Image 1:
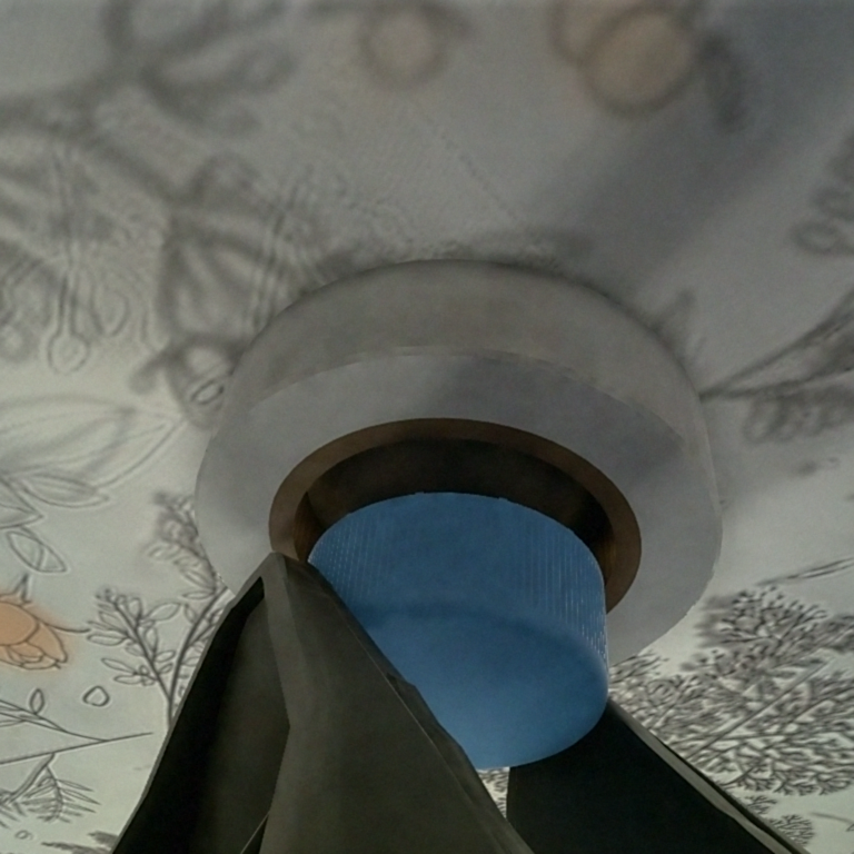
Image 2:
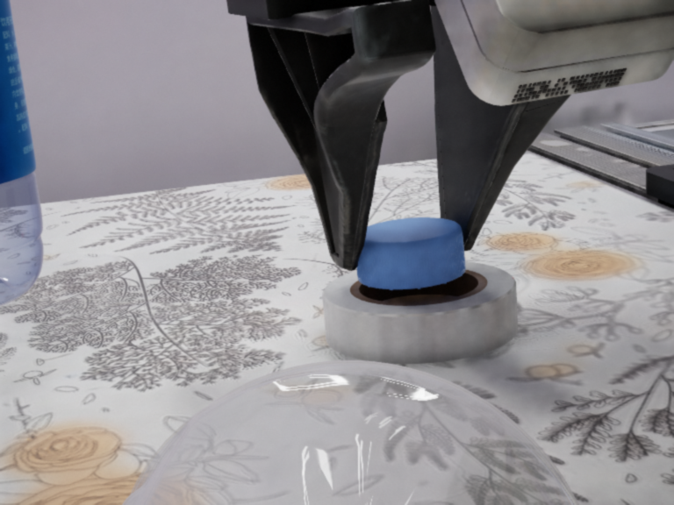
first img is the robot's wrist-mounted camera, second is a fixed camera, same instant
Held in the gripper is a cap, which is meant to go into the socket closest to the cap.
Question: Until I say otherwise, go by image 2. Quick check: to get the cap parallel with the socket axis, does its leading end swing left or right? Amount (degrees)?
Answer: Left, 1.5°

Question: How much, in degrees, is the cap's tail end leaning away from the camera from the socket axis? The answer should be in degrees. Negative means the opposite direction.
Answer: -0.3

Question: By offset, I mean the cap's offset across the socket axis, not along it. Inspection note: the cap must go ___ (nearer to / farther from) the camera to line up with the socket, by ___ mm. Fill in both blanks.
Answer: Nearer to, 1 mm

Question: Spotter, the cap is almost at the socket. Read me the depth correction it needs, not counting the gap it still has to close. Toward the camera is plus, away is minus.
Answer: +1 mm

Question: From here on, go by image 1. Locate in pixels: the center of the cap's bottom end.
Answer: [453, 587]

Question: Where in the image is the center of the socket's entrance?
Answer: [452, 552]

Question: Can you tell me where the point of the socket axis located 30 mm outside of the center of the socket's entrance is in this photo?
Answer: [429, 818]

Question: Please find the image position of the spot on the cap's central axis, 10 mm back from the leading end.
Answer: [448, 667]

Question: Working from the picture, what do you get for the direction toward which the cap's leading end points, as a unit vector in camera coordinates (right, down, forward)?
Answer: [0.07, -0.71, 0.70]

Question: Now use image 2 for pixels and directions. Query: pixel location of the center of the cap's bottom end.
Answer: [411, 274]

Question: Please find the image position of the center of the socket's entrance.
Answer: [418, 285]

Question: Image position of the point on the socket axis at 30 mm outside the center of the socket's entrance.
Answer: [412, 187]

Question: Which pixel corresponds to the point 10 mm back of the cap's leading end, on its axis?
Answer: [408, 242]

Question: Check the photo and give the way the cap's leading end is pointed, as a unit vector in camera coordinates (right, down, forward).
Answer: [0.10, 0.96, 0.25]

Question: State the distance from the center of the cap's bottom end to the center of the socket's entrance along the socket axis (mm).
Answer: 3 mm

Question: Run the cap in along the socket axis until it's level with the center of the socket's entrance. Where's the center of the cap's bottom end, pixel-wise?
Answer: [412, 284]

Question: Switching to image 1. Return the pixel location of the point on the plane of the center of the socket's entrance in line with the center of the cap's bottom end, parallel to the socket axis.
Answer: [455, 563]

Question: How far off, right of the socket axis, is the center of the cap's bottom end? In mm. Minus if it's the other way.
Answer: 0
